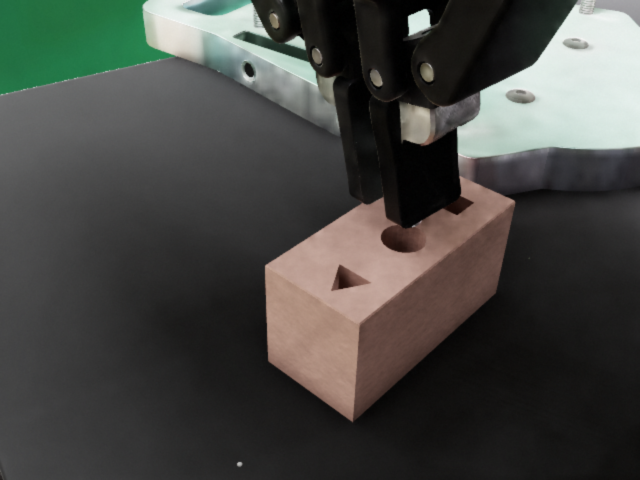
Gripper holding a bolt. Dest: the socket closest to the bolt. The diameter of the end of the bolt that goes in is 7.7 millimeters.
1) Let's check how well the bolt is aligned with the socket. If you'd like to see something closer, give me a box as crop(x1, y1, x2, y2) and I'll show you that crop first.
crop(370, 170, 470, 270)
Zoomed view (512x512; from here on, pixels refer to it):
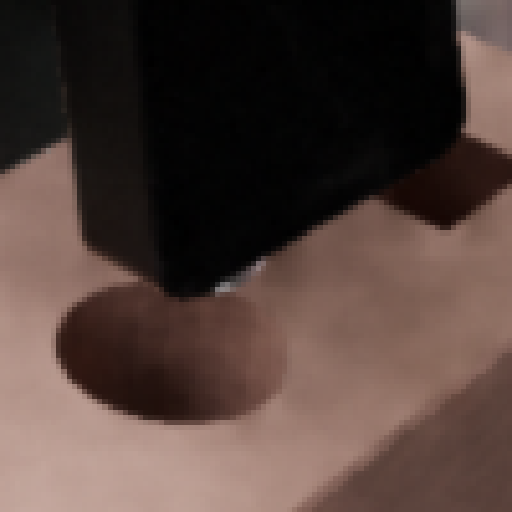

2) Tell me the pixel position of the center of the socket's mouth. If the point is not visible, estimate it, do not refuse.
x=173, y=350

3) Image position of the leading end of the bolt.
x=197, y=256

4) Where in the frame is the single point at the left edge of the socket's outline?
x=54, y=337

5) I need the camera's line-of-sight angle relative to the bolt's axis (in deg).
54°

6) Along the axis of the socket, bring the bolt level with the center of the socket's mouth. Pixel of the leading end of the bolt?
x=196, y=266

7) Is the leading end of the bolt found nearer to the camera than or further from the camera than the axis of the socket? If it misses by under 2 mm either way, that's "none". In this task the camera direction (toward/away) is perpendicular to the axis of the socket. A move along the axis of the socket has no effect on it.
Further

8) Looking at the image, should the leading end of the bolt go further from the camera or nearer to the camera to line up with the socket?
Nearer

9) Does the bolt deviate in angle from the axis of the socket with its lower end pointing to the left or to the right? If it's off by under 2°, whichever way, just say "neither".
Right
